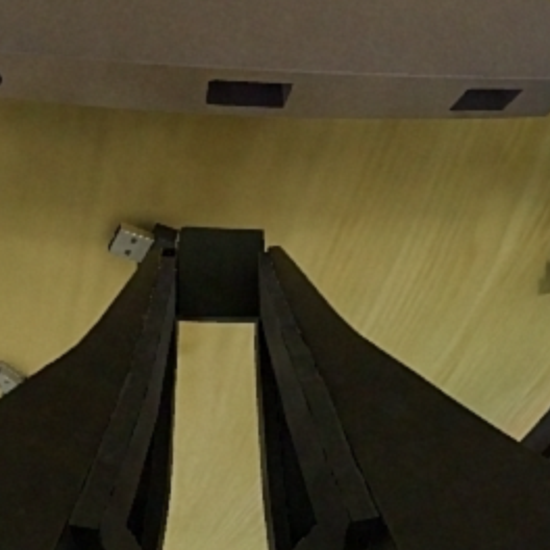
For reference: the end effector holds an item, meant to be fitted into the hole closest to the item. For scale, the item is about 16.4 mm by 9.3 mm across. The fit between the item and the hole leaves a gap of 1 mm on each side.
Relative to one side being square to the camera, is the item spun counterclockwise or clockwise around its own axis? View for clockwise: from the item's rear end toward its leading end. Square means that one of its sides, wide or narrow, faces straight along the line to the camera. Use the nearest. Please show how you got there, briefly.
Across its leading end, its midline runs from [177, 231] to [258, 235]
Square to the camera, that would run from [177, 233] to [259, 233]
So it's rolled about 10° clockwise
Final answer: clockwise
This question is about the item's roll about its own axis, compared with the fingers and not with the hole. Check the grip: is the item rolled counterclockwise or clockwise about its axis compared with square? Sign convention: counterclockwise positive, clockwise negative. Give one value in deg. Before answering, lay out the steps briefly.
Across its leading end, its midline runs from [177, 231] to [258, 235]
Square in the fingers, that would run from [177, 233] to [259, 233]
So it's rolled about 9° clockwise
Final answer: -9
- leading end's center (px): [218, 233]
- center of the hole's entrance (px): [248, 94]
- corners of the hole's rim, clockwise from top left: [208, 79], [293, 83], [283, 108], [205, 104]
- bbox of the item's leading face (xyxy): [175, 224, 263, 241]
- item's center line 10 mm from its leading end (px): [218, 282]
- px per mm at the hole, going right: 4.5
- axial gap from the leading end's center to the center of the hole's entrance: 31.3 mm
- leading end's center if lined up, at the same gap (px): [249, 232]
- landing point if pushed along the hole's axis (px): [220, 97]
